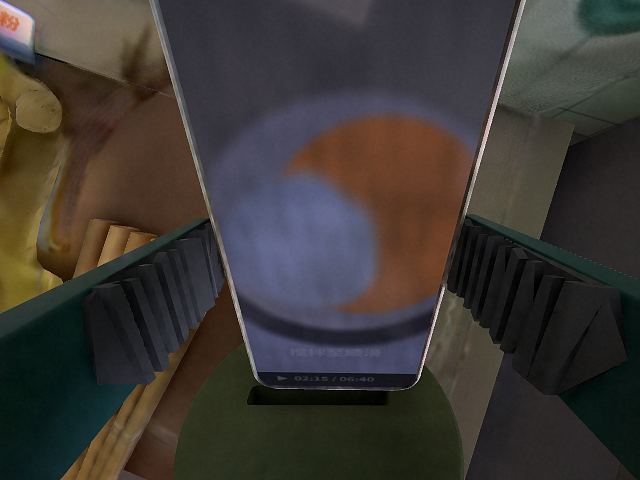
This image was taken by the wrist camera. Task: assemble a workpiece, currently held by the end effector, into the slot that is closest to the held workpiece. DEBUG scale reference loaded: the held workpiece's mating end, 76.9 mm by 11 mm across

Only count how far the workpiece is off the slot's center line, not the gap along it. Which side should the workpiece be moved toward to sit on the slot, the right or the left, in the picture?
left
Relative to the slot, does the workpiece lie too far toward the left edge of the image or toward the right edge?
It lies too far toward the right edge.
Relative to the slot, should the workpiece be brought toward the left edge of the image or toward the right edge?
It should be brought toward the left edge.
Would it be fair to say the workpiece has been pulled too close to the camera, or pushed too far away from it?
pulled
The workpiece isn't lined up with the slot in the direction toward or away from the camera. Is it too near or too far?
Too near
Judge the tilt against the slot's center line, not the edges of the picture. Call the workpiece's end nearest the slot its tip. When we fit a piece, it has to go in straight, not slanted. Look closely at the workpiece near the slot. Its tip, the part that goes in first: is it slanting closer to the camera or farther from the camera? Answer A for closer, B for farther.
B
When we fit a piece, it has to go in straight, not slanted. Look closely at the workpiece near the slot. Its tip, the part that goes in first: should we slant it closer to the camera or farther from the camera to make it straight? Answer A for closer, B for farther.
A
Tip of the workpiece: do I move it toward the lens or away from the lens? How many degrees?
Toward the lens, 11°
